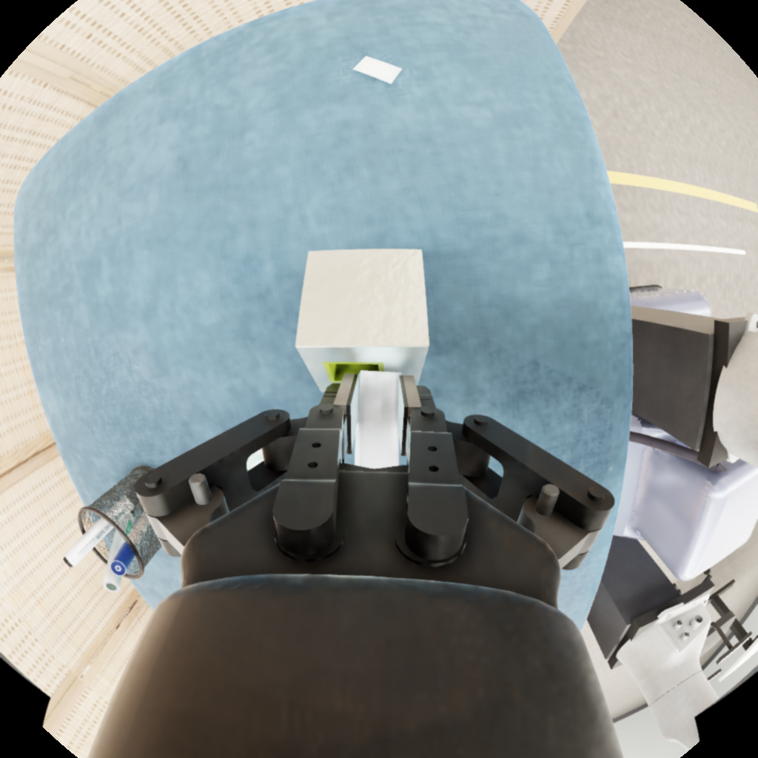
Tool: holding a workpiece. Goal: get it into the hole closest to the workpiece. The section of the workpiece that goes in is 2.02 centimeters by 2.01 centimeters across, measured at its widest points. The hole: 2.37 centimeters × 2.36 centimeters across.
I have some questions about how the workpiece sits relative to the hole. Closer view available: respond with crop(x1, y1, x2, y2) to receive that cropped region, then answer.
crop(270, 300, 460, 490)
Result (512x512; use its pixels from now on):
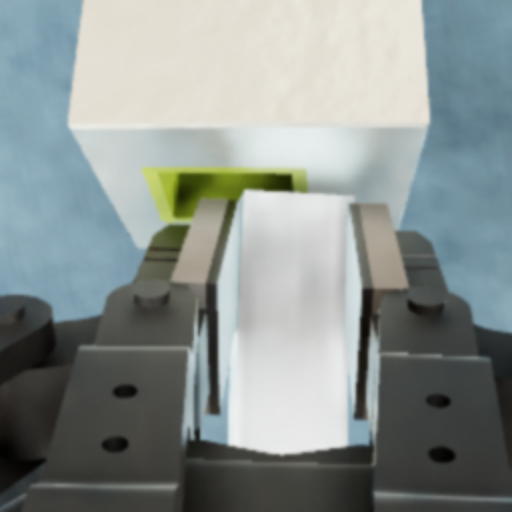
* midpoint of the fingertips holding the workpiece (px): (292, 267)
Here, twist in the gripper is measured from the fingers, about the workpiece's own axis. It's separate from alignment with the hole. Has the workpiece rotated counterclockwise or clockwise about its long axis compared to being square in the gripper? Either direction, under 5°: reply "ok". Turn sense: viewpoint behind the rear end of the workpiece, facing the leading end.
clockwise
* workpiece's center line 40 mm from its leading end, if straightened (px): (290, 420)
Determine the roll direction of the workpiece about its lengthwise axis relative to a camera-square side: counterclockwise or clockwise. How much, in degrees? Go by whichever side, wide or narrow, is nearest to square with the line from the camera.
clockwise, 8°
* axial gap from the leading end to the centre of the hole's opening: 0.7 mm
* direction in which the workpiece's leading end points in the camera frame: [0.00, -0.94, 0.35]
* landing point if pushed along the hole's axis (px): (291, 201)
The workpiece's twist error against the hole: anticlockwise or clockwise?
The twist error is clockwise.
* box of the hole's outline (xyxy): [155, 172, 294, 218]
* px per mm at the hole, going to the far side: 2.0
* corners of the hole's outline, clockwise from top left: (155, 172), (292, 172), (294, 218), (174, 218)
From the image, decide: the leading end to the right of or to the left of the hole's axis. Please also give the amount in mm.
right, 11.5 mm
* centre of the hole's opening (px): (229, 197)
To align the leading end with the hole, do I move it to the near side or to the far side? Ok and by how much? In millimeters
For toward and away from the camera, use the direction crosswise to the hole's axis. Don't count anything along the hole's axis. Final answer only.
near side, 1.5 mm
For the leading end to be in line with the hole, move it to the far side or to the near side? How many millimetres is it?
near side, 1.5 mm
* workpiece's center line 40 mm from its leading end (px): (291, 420)
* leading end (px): (291, 204)
